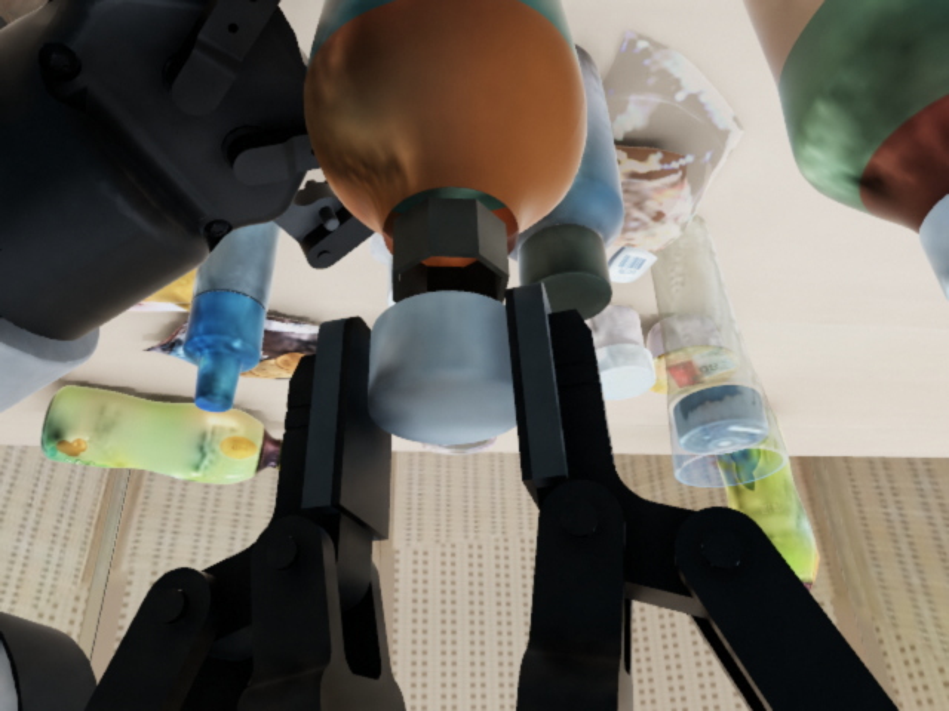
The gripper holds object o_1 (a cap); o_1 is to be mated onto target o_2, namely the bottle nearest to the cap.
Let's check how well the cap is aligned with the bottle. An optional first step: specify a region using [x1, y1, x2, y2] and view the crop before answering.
[270, 200, 560, 490]
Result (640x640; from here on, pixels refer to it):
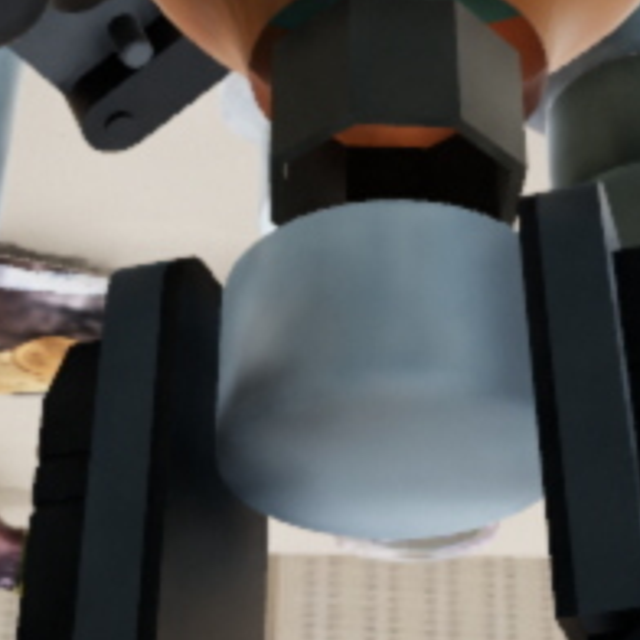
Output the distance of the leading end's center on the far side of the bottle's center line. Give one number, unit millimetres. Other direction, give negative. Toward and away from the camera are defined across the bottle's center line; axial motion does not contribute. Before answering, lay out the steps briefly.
Leading end at (392, 295), bottle at (396, 196)
Gap along the axis ≈ 9.0 mm
Pushed straight on, it lands at (390, 211)
Its miss has a component of 15.3 px away from the camera
Scale that way ≈ 6.57 px/mm
Offset = 15.3 / 6.57 = 2.3 mm
=> 2.3
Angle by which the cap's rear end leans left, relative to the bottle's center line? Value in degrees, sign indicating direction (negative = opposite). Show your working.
Leading end at (392, 295)
10 mm back along its center line: (394, 394)
If it were straight, that would be at (394, 394)
The difference has a component of 0.5 px right
At about 11.85 px/mm, that's 0.5 / 11.85 = 0.0 mm
Its rear end leans asin(0.0 / 10) = 0° that way
=> 0
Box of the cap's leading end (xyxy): [222, 194, 560, 378]
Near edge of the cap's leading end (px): (389, 194)
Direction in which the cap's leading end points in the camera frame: [-0.04, -0.85, 0.52]
